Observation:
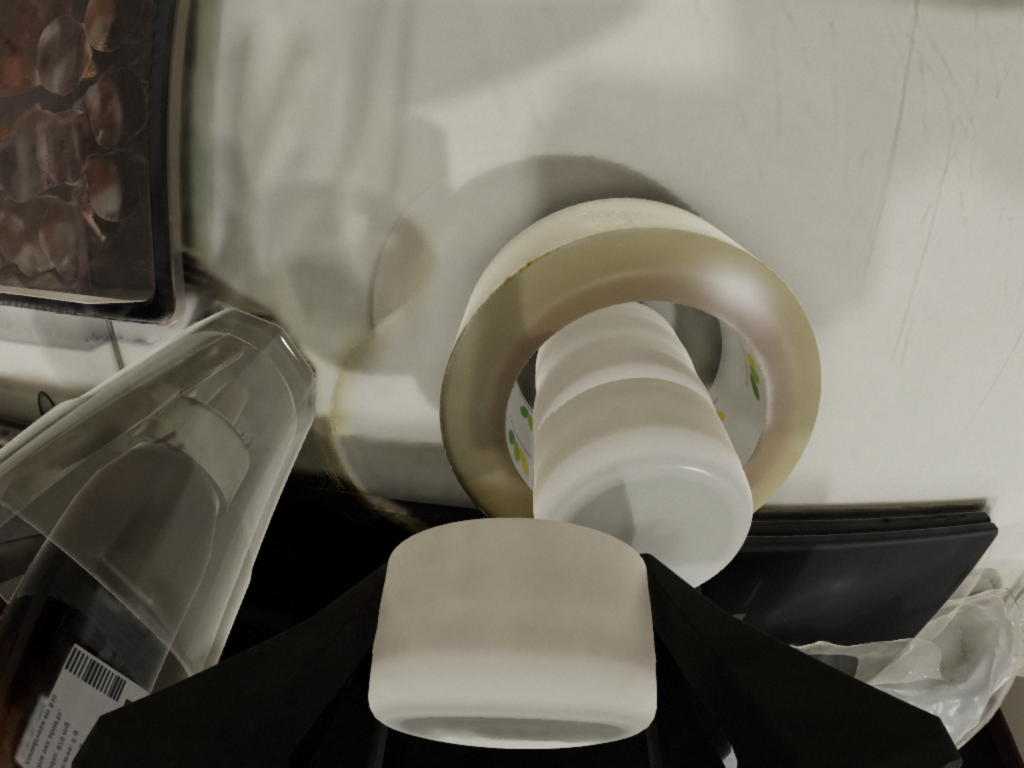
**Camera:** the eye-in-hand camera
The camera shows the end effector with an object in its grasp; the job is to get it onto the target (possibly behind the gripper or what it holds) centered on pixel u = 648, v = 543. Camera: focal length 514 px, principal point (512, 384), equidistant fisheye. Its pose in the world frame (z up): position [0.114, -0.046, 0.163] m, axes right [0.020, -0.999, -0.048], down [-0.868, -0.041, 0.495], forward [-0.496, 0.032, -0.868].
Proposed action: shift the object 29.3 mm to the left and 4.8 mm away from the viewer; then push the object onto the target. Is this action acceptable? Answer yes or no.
No. That move goes the wrong way. Swing the object's back end 13.2 deg toward the viewer, pivoting on its leading end. Shift the object 29.3 mm to the right and 4.8 mm away from the viewer. Then guide it straight on.
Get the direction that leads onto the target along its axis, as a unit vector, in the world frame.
[0.00, 0.00, -1.00]
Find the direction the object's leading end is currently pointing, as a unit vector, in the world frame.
[0.23, 0.02, -0.97]
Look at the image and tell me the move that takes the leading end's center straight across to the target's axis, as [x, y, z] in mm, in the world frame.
[0.1, -29.7, 0.0]
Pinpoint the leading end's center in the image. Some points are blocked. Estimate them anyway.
(516, 585)
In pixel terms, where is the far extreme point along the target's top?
(645, 605)
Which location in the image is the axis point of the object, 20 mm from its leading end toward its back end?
(513, 676)
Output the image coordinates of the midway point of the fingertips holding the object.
(516, 582)
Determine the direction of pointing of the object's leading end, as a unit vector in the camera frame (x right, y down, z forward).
[0.04, -0.68, 0.73]
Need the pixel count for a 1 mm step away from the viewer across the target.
2.9
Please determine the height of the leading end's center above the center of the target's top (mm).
12.6
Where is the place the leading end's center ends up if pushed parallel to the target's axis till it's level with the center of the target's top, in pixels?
(519, 541)
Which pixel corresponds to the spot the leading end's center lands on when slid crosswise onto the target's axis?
(657, 586)
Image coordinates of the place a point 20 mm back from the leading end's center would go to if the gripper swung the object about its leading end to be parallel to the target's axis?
(512, 668)
